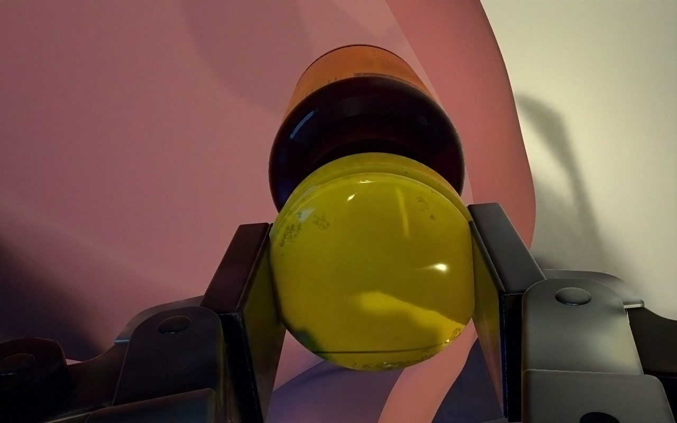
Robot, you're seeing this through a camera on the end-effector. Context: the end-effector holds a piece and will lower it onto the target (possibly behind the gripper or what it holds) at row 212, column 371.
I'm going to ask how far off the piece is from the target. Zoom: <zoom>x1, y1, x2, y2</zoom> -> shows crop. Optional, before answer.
<zoom>140, 40, 510, 410</zoom>
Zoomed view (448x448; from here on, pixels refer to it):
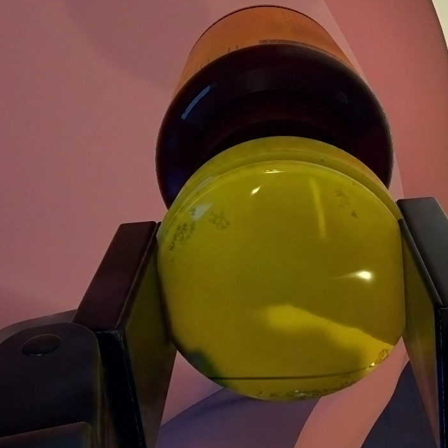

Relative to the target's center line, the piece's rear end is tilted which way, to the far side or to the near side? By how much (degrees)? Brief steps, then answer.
If it were straight, the piece would be seen about 24° from end-on
It's seen about 23° from end-on
Its rear end leans 24 - 23 = 1° to the near side, so its leading end points to the far side
Final answer: near side, 1°

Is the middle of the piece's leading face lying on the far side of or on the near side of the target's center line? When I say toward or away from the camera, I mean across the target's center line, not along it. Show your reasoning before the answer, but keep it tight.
Leading end at (283, 253), target at (280, 208)
Gap along the axis ≈ 7.6 mm
Pushed straight on, it lands at (281, 235)
Its miss has a component of 27.3 px to the far side
Scale that way ≈ 5.33 px/mm
Offset = 27.3 / 5.33 = 5.1 mm
Final answer: far side

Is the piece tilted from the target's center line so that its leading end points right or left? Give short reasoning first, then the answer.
Leading end at (283, 253)
10 mm back along its center line: (283, 278)
If it were straight, that would be at (286, 279)
The difference has a component of 3.4 px left
At about 6.5 px/mm, that's 3.4 / 6.5 = 0.5 mm
Its rear end leans asin(0.5 / 10) = 3° that way, so its leading end points right
Final answer: right
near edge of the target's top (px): (269, 118)
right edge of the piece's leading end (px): (405, 241)
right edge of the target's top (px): (372, 197)
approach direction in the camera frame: [0.00, -0.35, 0.94]
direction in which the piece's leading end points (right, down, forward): [0.06, -0.33, 0.94]
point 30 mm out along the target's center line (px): (290, 285)
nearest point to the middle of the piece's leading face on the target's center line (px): (282, 224)
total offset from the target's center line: 5.1 mm
